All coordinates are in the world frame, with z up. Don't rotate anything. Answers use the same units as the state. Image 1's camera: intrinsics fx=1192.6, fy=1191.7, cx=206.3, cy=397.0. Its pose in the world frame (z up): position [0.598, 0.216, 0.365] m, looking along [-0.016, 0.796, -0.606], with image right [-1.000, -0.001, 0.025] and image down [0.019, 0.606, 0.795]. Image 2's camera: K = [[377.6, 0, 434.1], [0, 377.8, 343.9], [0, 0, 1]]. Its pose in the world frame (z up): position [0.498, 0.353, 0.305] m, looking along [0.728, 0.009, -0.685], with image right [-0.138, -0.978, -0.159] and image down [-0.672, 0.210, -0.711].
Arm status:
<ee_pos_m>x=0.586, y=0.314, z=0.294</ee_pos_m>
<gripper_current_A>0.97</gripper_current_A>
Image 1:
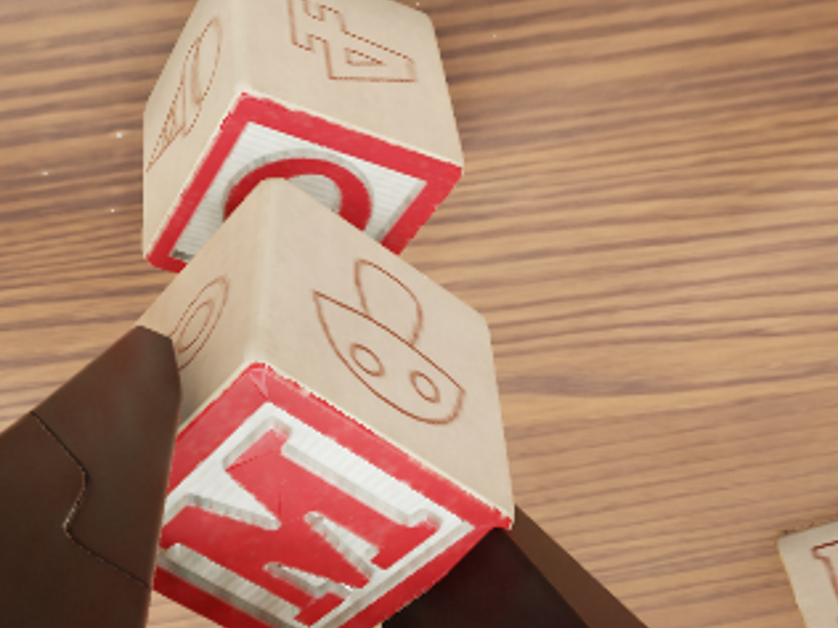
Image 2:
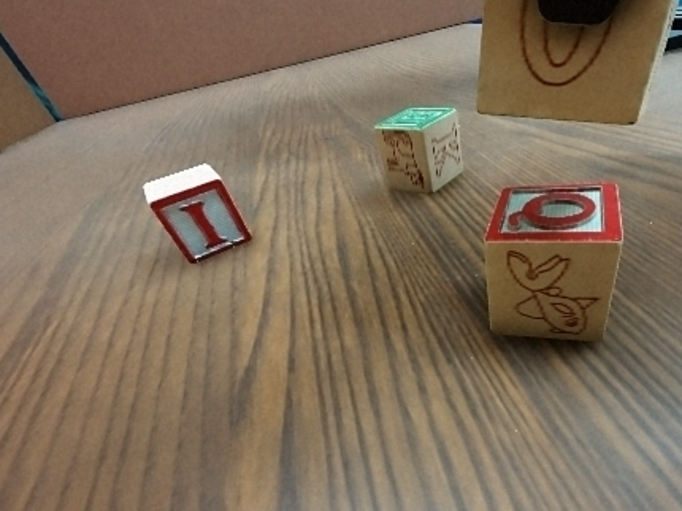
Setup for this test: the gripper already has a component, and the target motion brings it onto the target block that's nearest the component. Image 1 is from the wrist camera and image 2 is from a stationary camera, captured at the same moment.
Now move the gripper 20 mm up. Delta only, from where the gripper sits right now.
x=0.000, y=0.000, z=0.020
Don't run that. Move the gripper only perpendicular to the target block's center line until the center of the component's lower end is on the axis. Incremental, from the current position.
x=-0.002, y=0.002, z=0.000
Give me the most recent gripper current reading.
0.97 A
